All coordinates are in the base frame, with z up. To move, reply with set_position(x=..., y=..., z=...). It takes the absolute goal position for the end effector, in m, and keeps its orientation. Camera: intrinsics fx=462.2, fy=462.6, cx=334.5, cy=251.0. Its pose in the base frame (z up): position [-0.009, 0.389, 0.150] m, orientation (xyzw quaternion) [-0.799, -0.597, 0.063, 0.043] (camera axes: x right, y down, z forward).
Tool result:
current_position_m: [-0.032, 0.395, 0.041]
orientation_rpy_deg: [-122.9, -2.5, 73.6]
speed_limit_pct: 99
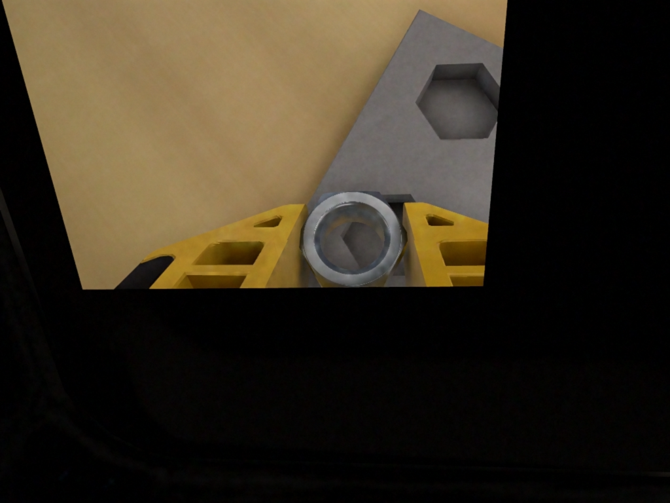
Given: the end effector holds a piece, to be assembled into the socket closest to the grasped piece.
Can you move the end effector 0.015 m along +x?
set_position(x=-0.017, y=0.395, z=0.041)
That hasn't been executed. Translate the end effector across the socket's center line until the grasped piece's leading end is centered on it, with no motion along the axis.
set_position(x=-0.037, y=0.407, z=0.041)
